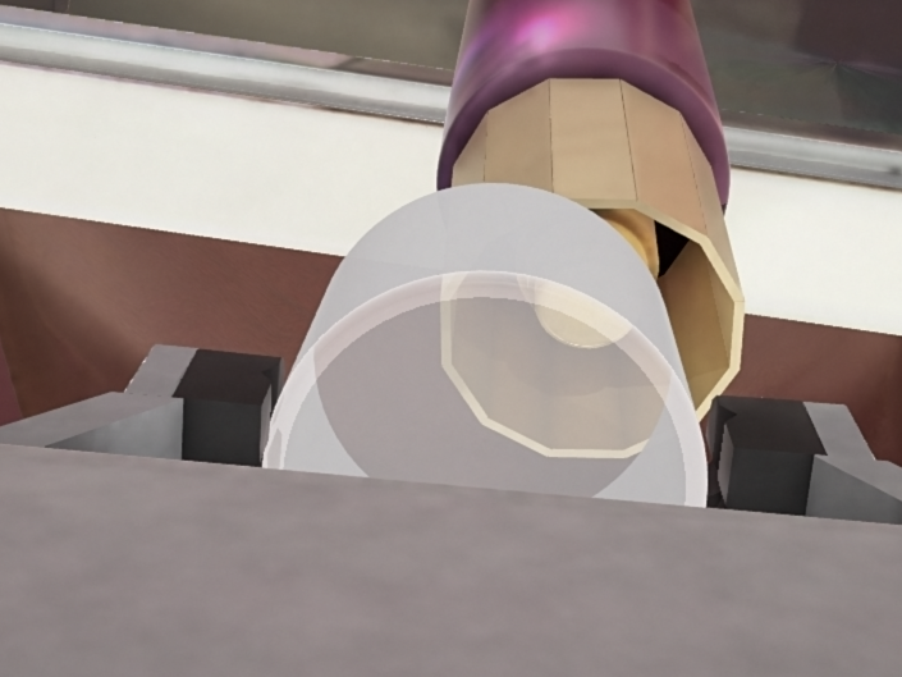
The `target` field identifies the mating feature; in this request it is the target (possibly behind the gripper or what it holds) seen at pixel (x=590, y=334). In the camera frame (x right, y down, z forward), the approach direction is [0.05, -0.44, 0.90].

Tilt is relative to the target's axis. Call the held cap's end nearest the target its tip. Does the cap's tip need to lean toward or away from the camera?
It needs to lean toward the camera.
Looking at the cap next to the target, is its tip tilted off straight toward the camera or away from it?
Its tip is tilted off away from the camera.
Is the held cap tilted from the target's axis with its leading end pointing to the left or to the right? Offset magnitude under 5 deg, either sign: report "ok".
ok
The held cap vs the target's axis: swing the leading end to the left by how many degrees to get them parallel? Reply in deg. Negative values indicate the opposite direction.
-1.0
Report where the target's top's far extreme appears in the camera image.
(590, 462)
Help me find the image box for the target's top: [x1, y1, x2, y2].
[439, 197, 744, 459]
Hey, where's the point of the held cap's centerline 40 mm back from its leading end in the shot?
(489, 471)
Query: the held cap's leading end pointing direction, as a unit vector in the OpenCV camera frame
[0.04, -0.21, 0.98]
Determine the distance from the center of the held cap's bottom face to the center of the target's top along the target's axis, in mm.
6.7 mm
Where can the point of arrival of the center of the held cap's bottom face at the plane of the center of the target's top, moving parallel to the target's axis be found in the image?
(493, 332)
